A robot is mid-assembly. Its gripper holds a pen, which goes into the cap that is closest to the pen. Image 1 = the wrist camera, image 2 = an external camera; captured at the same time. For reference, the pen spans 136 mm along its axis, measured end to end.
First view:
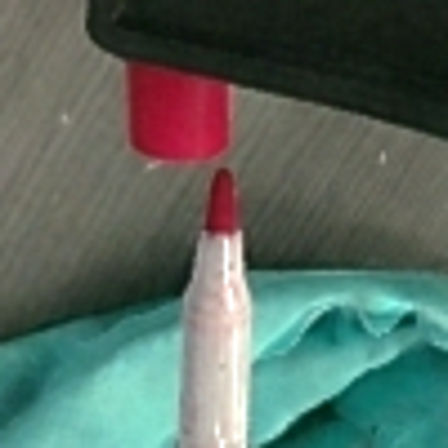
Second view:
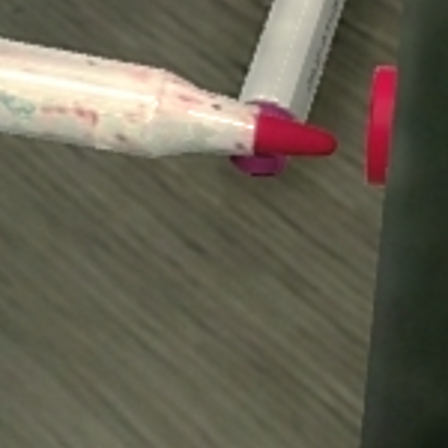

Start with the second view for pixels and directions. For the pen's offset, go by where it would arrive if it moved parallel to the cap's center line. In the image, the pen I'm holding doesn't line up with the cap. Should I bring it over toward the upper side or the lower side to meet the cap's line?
upper

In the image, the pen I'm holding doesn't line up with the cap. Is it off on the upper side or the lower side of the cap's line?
lower

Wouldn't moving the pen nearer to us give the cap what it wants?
No

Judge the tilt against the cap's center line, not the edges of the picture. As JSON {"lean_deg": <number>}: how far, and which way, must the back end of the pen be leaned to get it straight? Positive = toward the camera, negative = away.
{"lean_deg": -2}

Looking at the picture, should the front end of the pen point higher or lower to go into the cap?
higher
